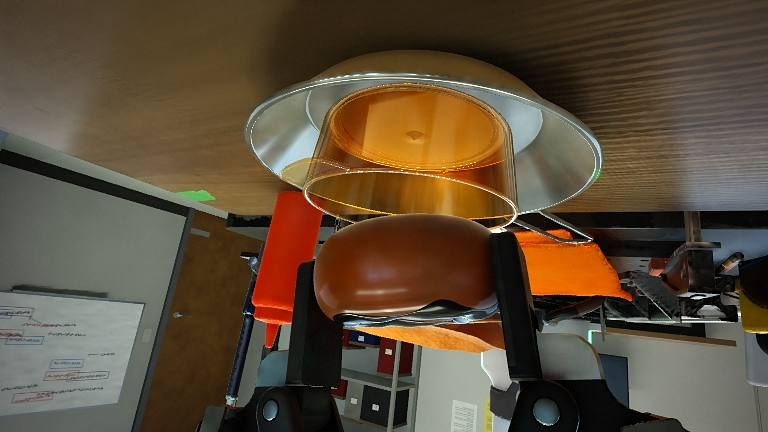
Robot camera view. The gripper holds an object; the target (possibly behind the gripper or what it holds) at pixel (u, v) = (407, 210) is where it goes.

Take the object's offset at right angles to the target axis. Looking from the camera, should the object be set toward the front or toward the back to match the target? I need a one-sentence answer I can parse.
It should be set toward the back.

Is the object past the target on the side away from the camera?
No

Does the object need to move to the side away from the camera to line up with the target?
Yes

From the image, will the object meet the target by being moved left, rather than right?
Yes

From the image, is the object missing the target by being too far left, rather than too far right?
No

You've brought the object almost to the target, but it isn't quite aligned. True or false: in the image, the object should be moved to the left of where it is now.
True

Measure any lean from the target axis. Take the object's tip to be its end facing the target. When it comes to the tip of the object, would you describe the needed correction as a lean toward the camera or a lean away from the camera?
Toward

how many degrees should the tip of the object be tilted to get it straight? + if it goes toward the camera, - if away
+4.5°

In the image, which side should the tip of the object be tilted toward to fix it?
Right
